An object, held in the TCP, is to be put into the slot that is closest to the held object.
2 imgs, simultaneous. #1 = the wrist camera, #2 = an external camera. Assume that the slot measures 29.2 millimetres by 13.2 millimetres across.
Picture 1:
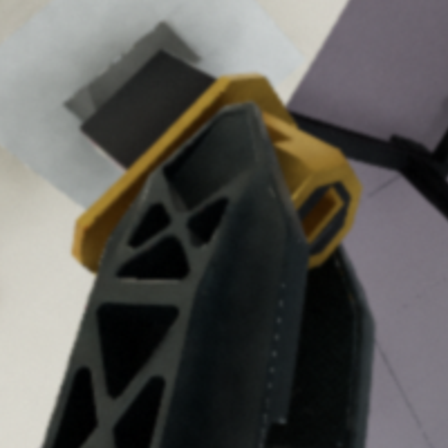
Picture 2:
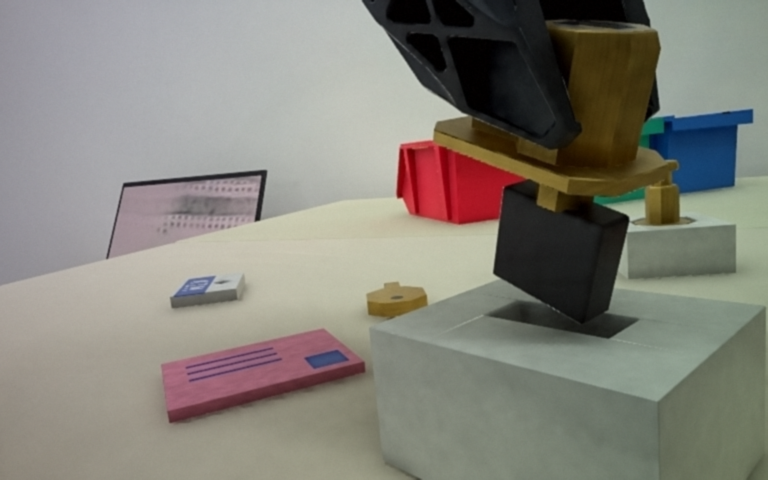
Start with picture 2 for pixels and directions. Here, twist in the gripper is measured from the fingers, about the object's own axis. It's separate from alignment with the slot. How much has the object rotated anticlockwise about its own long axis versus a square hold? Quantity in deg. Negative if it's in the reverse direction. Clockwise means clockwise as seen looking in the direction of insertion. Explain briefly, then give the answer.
Across its leading end, its midline runs from (504, 269) to (596, 320)
Square in the fingers, that would run from (503, 269) to (596, 319)
So it's rolled about 1° clockwise
=> -1
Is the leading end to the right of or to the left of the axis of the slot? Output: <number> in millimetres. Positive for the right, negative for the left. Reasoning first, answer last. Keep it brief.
Leading end at (546, 292), slot at (557, 316)
Gap along the axis ≈ 5.1 mm
Pushed straight in, it lands at (547, 314)
Its miss has a component of 9.9 px to the left
Scale that way ≈ 4.61 px/mm
Offset = 9.9 / 4.61 = 2.1 mm
=> -2.1
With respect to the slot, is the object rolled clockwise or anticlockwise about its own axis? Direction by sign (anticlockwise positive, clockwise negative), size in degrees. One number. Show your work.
Across its leading end, its midline runs from (504, 269) to (596, 320)
Matched to the slot, that would run from (499, 271) to (600, 317)
So it's rolled about 7° clockwise
=> -7
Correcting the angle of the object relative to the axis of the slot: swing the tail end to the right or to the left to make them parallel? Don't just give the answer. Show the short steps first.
Leading end at (546, 292)
50 mm back along its center line: (586, 65)
If it were straight, that would be at (534, 65)
The difference has a component of 50.0 px to the right
At about 5.28 px/mm, that's 50.0 / 5.28 = 9.5 mm
Its tail end leans asin(9.5 / 50) = 11° that way, so its leading end points to the left
=> Left
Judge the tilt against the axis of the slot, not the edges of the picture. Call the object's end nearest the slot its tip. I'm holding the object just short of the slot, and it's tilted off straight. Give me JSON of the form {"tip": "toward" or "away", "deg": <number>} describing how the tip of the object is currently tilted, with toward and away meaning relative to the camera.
{"tip": "away", "deg": 16}
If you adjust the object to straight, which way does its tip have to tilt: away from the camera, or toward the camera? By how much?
Toward the camera, 16 degrees
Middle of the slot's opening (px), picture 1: (134, 81)
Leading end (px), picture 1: (130, 99)
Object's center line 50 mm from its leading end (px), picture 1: (289, 203)
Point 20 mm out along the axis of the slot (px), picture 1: (158, 129)
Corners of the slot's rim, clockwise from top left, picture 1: (64, 104), (166, 19), (202, 57), (105, 139)
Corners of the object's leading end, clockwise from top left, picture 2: (489, 275), (518, 263), (610, 312), (581, 328)
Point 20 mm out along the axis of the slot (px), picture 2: (553, 228)
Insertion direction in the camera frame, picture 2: [0.10, 0.98, 0.16]
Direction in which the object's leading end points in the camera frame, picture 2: [-0.02, 0.89, 0.45]
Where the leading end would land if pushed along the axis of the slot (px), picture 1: (124, 88)
